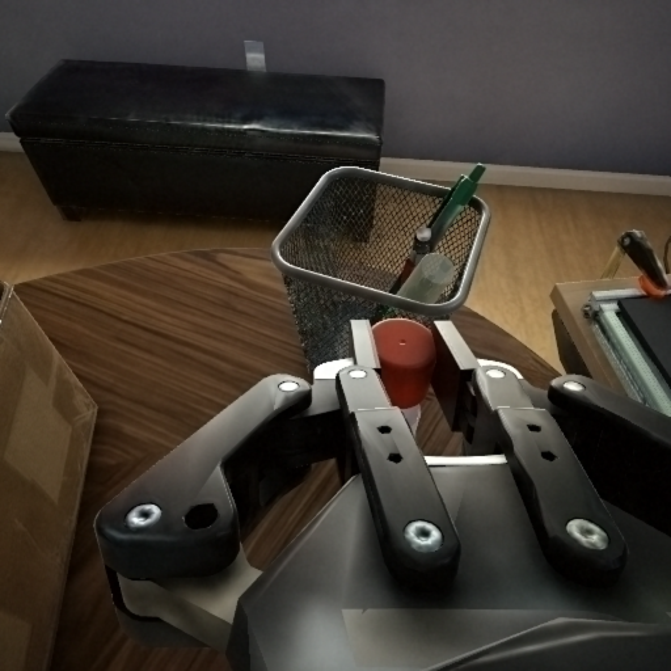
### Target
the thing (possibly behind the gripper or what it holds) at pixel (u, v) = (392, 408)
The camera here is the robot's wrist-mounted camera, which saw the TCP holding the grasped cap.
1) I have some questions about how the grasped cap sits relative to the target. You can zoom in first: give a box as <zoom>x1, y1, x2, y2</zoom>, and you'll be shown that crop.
<zoom>310, 300, 450, 440</zoom>
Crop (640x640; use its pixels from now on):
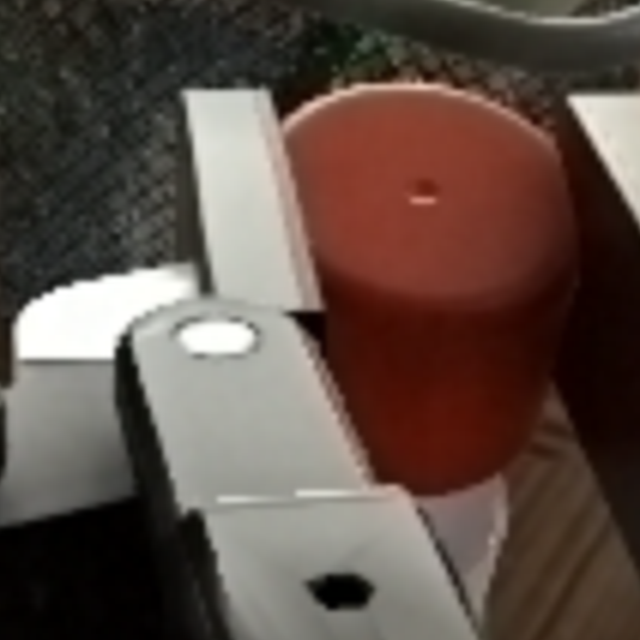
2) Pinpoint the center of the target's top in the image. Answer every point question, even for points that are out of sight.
(376, 495)
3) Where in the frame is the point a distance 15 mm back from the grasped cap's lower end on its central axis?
(410, 249)
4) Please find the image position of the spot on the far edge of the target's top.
(402, 389)
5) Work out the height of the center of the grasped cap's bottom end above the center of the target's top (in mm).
19.2 mm
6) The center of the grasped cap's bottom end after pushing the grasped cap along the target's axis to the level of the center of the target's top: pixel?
(356, 490)
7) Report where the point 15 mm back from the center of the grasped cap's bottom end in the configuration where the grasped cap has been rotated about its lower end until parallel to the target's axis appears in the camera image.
(410, 263)
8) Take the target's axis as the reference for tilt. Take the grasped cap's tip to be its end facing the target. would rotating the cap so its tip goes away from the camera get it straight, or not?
yes
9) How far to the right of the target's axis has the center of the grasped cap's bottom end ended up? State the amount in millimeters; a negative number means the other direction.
-1.8
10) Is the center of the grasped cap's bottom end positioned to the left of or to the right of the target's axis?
Left
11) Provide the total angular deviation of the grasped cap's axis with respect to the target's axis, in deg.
6°
